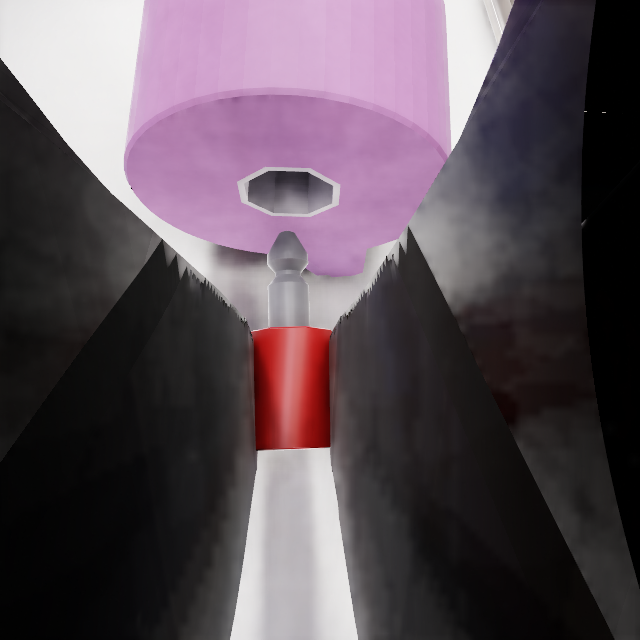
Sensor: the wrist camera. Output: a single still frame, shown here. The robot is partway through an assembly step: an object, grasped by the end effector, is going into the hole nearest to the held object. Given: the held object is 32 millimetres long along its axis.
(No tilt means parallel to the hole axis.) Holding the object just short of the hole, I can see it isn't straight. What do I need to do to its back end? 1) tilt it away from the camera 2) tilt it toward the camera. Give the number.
2

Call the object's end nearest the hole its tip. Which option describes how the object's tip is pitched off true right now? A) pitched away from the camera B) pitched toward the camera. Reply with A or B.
B

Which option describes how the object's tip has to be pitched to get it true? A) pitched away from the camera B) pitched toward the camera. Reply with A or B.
A

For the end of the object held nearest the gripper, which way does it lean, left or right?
right

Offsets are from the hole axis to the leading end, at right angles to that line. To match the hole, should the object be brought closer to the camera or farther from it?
Closer
